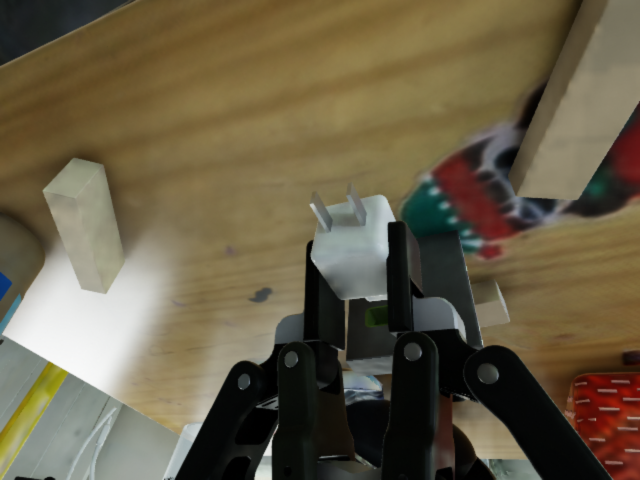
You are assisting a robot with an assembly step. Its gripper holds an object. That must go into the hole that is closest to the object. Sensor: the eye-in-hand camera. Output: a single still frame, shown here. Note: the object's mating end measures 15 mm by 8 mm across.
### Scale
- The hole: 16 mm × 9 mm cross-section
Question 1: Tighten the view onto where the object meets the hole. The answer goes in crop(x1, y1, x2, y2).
crop(290, 200, 480, 390)
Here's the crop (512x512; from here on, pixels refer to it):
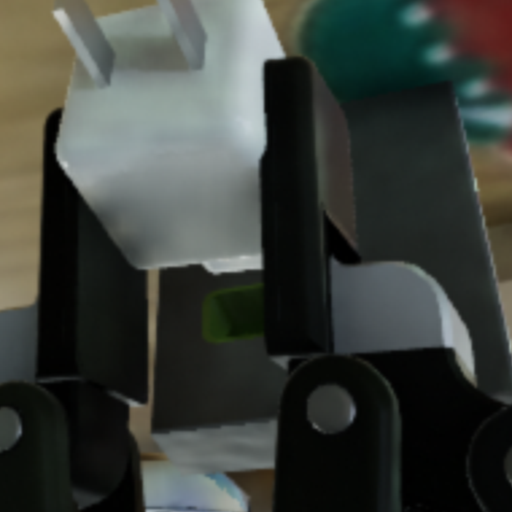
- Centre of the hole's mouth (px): (255, 310)
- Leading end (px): (255, 252)
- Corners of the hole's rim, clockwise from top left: (209, 294), (301, 280), (304, 327), (208, 340)
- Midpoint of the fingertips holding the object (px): (194, 108)
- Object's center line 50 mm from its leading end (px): (131, 23)
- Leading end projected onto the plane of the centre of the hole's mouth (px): (285, 311)

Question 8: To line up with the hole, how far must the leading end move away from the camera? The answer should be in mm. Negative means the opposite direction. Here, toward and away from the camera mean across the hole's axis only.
2.8

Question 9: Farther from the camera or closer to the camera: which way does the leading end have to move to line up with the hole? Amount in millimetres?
Farther, 2.8 mm

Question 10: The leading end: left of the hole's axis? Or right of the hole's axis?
Right

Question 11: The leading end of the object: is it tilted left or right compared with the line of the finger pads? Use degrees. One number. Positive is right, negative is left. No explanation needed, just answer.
-1

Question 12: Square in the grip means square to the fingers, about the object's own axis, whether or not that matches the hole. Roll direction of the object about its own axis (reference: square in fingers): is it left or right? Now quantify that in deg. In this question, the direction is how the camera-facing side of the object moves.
0°

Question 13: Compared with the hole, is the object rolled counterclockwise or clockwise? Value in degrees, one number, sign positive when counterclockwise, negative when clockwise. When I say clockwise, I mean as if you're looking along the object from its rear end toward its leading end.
-4

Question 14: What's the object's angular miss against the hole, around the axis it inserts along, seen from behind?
4 degrees clockwise

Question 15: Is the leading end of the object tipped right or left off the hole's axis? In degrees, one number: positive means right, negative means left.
1

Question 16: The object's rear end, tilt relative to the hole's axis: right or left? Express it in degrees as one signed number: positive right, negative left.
-1
